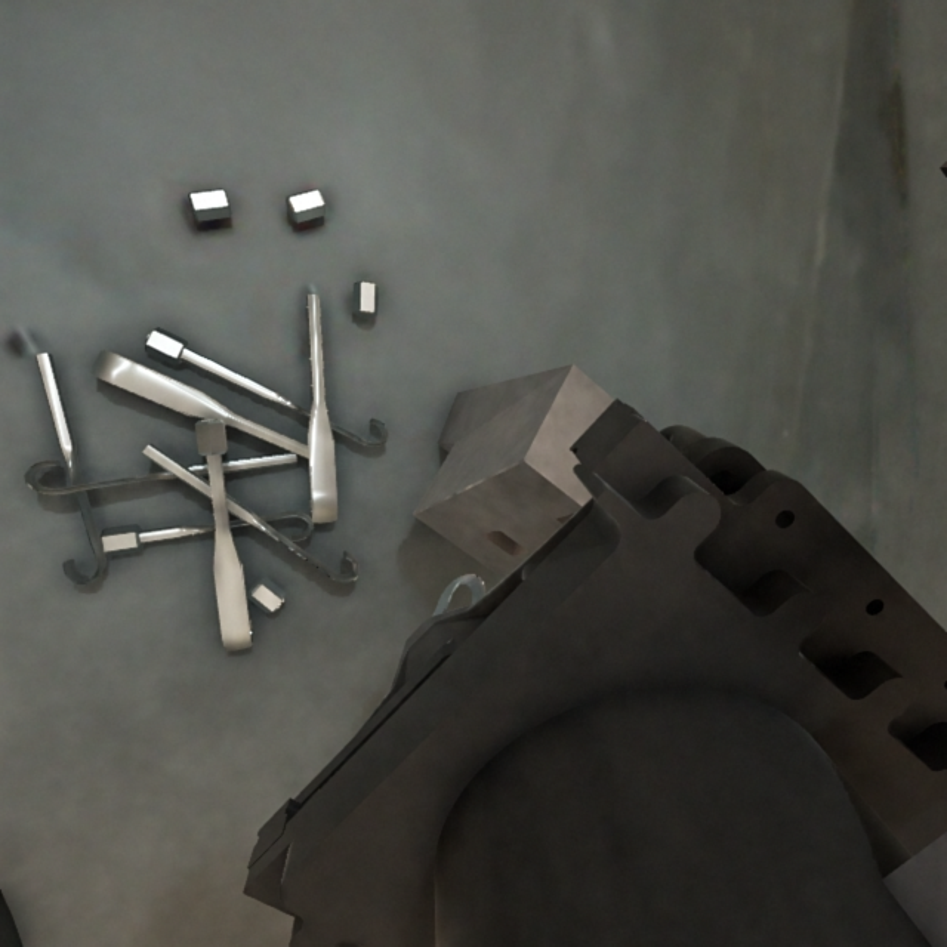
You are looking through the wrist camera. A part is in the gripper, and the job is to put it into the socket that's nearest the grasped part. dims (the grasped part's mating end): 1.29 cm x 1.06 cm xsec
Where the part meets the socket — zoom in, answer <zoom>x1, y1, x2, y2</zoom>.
<zoom>390, 460, 560, 630</zoom>
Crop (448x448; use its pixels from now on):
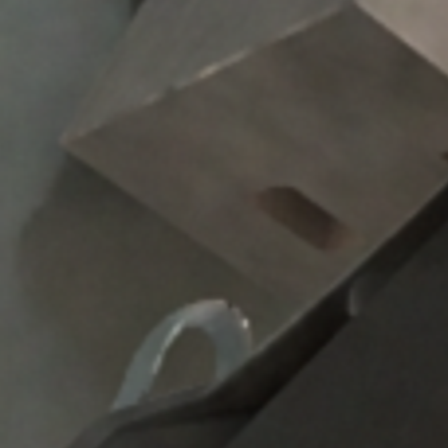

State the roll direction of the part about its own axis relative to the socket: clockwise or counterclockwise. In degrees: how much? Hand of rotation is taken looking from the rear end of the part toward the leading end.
Counterclockwise, 9.3°

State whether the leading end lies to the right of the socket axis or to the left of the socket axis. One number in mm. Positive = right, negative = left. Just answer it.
-5

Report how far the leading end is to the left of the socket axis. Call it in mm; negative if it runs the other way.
+5

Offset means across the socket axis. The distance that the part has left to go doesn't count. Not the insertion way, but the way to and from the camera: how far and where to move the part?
5 mm farther from the camera

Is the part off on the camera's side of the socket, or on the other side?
the camera's side
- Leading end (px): (220, 311)
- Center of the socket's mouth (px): (305, 219)
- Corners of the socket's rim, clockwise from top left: (242, 196), (286, 182), (370, 243), (322, 253)
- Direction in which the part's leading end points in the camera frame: [0.43, -0.75, 0.50]
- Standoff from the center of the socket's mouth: 19 mm
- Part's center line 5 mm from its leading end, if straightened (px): (203, 344)
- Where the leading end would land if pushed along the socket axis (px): (281, 191)
